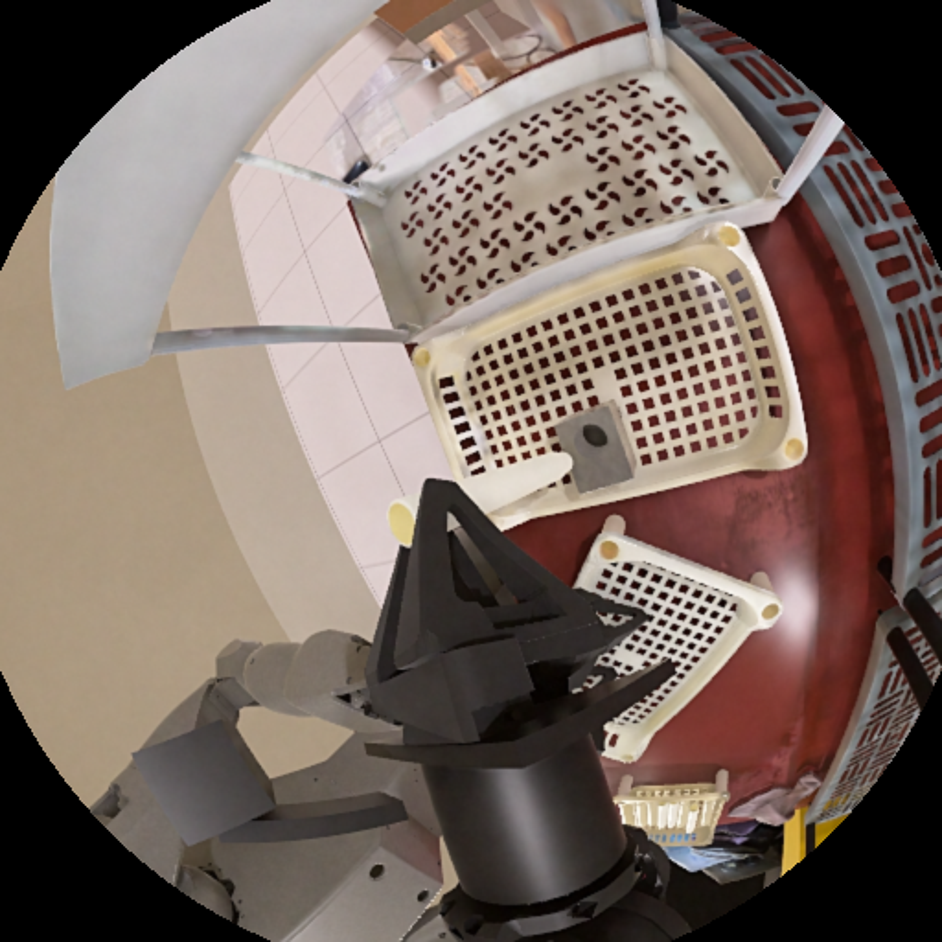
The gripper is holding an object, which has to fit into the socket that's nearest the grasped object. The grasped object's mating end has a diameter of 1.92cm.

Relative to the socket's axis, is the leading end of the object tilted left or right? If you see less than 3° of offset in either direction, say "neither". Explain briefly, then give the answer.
Leading end at (563, 462)
50 mm back along its center line: (526, 476)
If it were straight, that would be at (543, 484)
The difference has a component of 18.3 px left
At about 1.66 px/mm, that's 18.3 / 1.66 = 11.0 mm
Its rear end leans asin(11.0 / 50) = 13° that way, so its leading end points right
Answer: Right
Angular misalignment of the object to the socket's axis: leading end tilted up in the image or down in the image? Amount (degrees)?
3° down
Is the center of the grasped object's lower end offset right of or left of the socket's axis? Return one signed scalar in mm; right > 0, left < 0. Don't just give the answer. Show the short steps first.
Leading end at (563, 462), socket at (590, 441)
Gap along the axis ≈ 16.4 mm
Pushed straight in, it lands at (568, 456)
Its miss has a component of 21.3 px left
Scale that way ≈ 1.33 px/mm
Offset = 21.3 / 1.33 = 16.0 mm
Answer: -16.0
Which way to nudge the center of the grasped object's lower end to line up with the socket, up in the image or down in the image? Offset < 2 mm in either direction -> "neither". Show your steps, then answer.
Leading end at (563, 462), socket at (590, 441)
Gap along the axis ≈ 16.4 mm
Pushed straight in, it lands at (568, 456)
Its miss has a component of 18.0 px down in the image
Scale that way ≈ 1.33 px/mm
Offset = 18.0 / 1.33 = 13.5 mm
Answer: Up
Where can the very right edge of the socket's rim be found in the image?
(607, 443)
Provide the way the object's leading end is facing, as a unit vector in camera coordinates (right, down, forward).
[0.64, -0.19, 0.74]
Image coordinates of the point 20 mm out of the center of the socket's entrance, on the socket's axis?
(586, 447)
